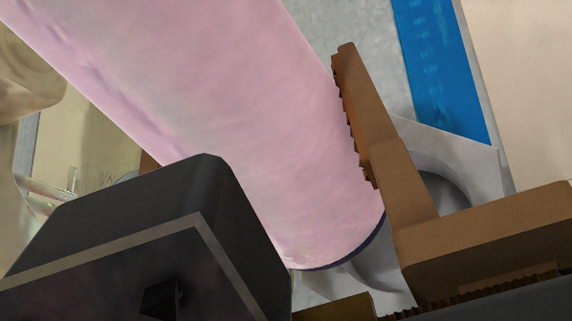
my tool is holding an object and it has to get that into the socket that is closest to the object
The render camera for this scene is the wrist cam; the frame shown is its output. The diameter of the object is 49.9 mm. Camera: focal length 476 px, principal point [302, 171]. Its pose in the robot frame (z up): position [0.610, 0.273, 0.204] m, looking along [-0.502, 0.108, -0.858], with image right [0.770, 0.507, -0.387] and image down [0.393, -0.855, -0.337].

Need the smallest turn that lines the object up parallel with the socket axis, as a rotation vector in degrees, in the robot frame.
[7, 6, 0]
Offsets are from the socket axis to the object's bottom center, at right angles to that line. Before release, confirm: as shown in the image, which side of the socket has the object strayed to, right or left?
Left
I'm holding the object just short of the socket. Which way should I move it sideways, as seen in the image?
Right.
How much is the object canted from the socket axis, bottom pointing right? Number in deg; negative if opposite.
1
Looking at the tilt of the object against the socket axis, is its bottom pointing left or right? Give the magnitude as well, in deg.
1° right
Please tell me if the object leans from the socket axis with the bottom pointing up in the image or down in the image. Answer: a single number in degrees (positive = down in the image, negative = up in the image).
9
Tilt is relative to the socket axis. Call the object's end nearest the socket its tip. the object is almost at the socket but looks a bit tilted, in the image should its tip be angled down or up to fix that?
its tip should be angled up.
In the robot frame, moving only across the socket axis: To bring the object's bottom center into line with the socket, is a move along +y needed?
Yes
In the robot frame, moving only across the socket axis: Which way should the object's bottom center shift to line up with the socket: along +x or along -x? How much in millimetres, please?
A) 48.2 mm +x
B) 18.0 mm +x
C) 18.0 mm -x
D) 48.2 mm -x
B
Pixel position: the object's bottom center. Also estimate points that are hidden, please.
[320, 202]
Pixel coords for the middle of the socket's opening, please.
[396, 218]
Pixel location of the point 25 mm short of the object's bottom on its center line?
[287, 164]
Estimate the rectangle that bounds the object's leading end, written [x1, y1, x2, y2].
[256, 141, 390, 272]
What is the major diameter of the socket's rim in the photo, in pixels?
147
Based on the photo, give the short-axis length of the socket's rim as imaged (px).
141
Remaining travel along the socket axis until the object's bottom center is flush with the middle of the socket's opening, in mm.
21.1 mm
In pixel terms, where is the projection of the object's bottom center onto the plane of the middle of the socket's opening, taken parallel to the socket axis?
[340, 219]
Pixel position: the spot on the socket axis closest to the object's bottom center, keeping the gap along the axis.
[381, 200]
